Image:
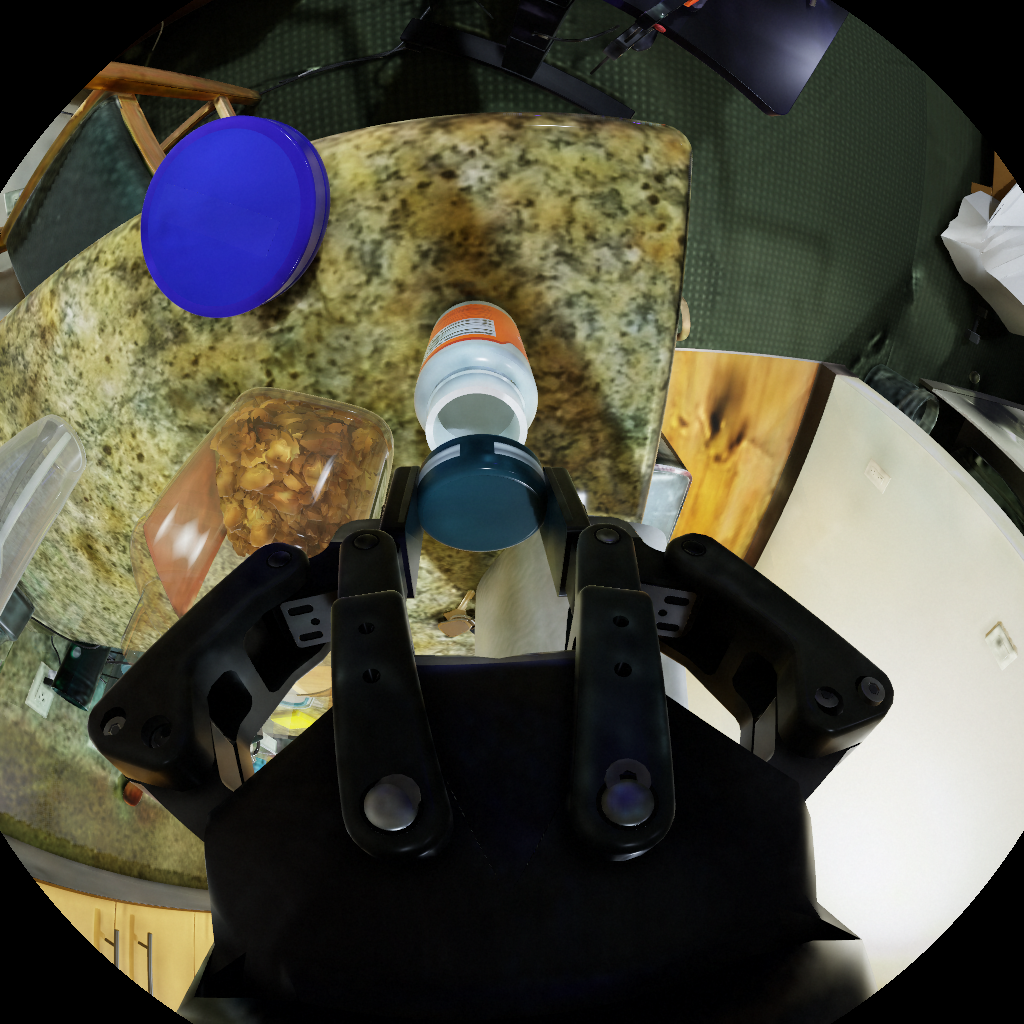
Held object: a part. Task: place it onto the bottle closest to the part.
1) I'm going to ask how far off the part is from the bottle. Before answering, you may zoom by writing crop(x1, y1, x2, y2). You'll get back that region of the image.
crop(340, 370, 590, 620)
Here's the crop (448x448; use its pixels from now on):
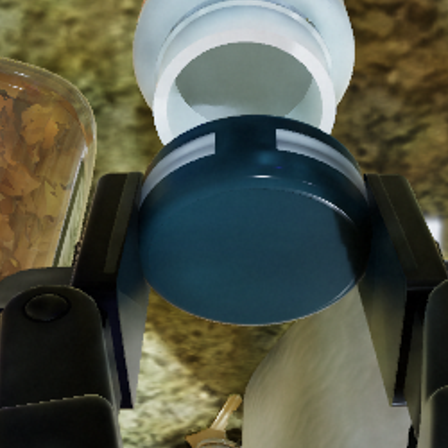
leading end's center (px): (252, 199)
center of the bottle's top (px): (244, 112)
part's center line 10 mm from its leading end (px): (254, 243)
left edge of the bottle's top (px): (152, 115)
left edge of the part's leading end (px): (141, 202)
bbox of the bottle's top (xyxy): [153, 29, 335, 185]
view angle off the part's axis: 47°
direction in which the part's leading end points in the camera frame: [-0.07, -0.78, 0.63]
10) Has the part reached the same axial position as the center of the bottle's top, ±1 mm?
no
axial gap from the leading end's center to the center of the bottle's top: 25.5 mm
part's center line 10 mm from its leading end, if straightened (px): (254, 236)
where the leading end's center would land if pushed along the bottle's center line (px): (250, 122)
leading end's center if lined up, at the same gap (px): (246, 188)
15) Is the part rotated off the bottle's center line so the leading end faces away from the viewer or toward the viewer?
toward
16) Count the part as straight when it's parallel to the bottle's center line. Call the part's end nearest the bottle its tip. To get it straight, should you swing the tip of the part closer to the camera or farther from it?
farther
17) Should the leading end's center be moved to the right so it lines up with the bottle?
no
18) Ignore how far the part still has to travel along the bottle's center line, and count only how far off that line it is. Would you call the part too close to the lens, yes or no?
No
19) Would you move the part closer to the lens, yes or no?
Yes
